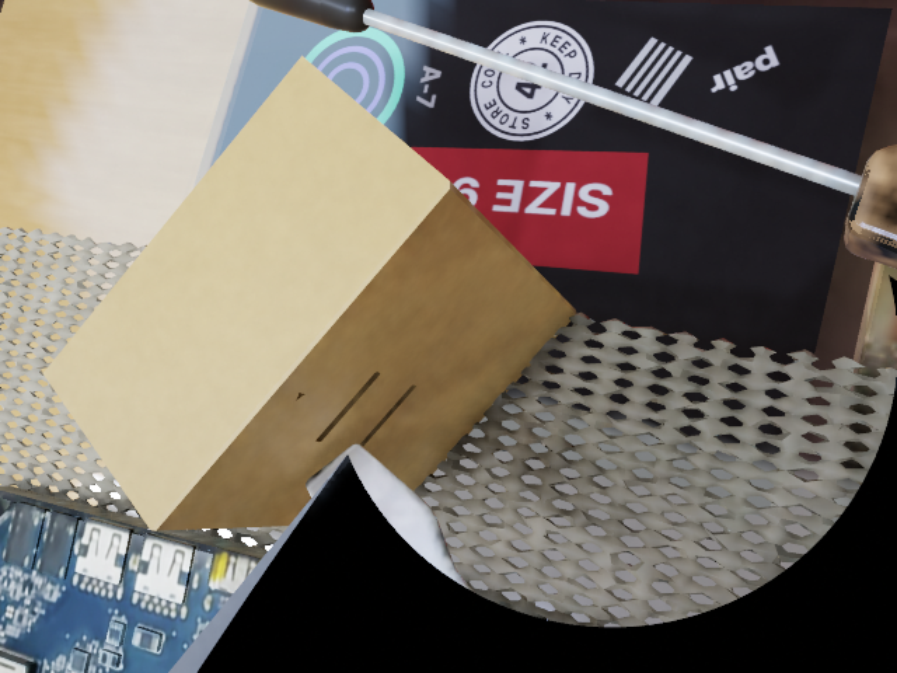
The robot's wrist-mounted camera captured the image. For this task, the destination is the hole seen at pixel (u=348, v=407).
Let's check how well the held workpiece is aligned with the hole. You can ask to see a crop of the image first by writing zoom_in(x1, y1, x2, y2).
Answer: zoom_in(210, 260, 490, 540)
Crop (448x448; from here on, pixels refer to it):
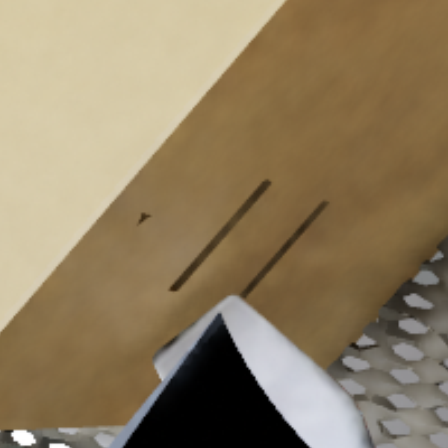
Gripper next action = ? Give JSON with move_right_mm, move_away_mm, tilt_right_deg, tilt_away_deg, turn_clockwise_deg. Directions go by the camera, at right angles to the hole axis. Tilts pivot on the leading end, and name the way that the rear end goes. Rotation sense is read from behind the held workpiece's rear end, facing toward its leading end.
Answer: {"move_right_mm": 7.2, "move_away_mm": -6.7, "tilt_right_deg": 0, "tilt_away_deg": 8, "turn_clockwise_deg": -12}
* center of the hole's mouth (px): (220, 236)
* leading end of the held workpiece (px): (188, 322)
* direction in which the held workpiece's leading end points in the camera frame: [-0.63, -0.58, 0.52]
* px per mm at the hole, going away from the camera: 4.8
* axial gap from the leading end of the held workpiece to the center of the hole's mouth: 1.3 mm
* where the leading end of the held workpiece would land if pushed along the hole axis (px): (179, 312)
